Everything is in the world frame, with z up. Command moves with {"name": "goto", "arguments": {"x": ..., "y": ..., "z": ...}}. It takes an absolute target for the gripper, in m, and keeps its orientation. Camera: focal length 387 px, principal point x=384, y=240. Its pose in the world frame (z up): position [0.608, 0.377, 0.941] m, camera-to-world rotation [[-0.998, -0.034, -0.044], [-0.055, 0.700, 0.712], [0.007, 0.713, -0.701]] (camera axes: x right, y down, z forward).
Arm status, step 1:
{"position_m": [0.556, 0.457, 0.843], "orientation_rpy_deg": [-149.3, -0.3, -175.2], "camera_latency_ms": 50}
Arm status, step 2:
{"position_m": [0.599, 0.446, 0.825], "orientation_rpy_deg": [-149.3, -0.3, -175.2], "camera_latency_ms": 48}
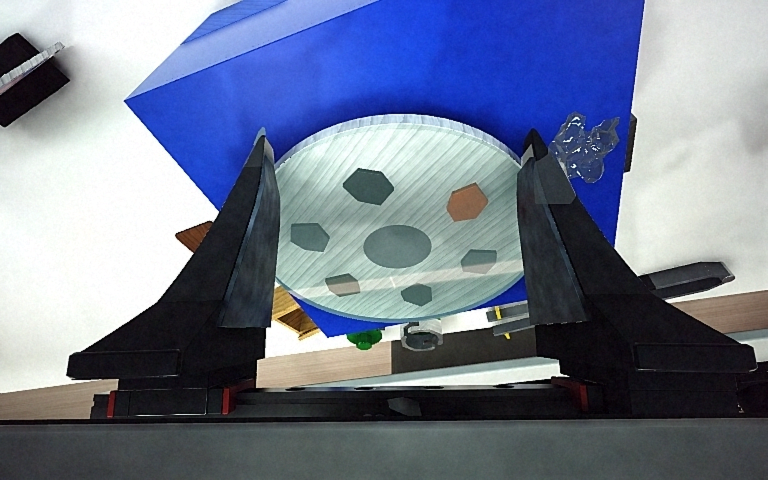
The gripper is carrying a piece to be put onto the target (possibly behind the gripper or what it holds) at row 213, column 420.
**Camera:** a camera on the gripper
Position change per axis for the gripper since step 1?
[0.043, -0.011, -0.018]
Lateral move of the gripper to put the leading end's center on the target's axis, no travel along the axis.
{"name": "goto", "arguments": {"x": 0.589, "y": 0.436, "z": 0.825}}
